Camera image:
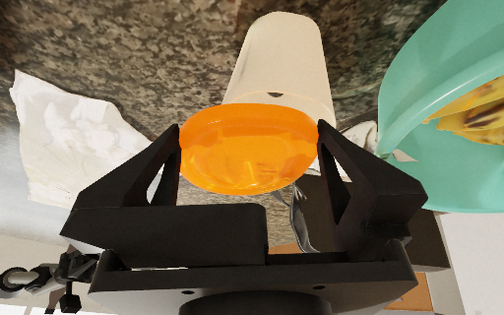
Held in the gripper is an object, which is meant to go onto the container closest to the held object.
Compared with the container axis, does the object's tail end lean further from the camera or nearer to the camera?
Further

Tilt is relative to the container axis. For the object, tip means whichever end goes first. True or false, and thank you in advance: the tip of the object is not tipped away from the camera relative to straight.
True

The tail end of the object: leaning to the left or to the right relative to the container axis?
Right

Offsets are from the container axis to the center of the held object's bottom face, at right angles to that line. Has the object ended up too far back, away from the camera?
No

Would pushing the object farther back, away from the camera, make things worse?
No

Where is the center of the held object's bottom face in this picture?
(244, 156)

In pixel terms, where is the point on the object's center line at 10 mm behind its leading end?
(244, 168)

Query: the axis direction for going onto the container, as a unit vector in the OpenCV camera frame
[0.09, -0.86, 0.51]

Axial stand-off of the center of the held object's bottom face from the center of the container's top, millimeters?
15.8 mm

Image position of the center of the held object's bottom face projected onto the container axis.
(266, 161)

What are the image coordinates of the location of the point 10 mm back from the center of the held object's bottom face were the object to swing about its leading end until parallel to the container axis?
(242, 167)

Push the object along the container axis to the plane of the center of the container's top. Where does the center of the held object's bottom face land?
(246, 139)
